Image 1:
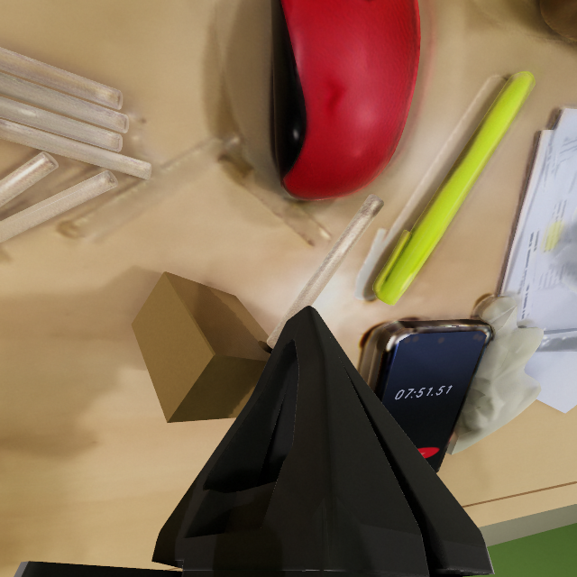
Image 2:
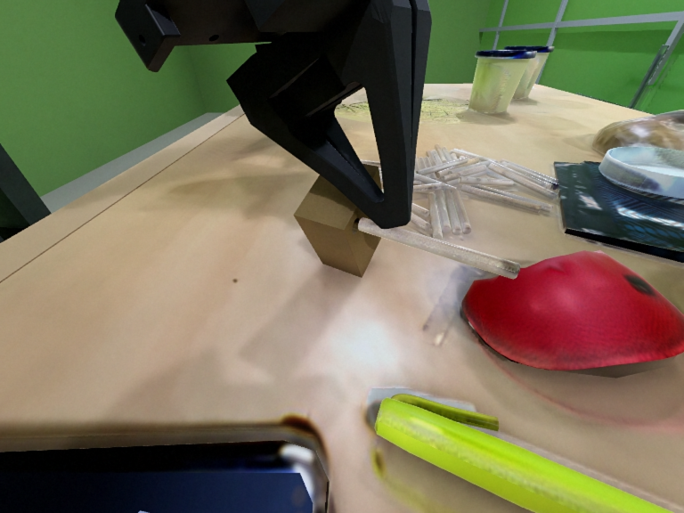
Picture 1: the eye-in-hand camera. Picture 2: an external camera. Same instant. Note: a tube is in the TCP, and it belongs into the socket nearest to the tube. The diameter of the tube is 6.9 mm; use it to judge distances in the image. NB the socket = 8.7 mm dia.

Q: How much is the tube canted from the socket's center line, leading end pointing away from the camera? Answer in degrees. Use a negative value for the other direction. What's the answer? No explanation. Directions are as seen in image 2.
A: -1
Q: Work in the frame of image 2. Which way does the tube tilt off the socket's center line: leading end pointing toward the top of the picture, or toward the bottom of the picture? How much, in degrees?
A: 1 deg up
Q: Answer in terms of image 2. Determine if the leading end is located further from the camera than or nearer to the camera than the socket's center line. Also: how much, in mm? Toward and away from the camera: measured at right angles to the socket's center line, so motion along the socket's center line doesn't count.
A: 1.9 mm nearer
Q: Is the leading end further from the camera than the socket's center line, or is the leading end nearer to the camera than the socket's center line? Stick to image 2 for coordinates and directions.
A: Nearer
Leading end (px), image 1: (272, 345)
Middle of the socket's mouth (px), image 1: (266, 347)
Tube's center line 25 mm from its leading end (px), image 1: (306, 297)
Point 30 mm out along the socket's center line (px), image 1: (307, 290)
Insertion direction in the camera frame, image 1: [-0.57, 0.80, 0.16]
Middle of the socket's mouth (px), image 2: (355, 226)
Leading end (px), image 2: (360, 223)
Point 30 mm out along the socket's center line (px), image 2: (411, 242)
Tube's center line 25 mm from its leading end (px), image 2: (407, 238)
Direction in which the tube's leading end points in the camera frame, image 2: [-0.87, -0.32, 0.38]
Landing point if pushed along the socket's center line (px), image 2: (355, 222)
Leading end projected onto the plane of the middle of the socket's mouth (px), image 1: (268, 351)
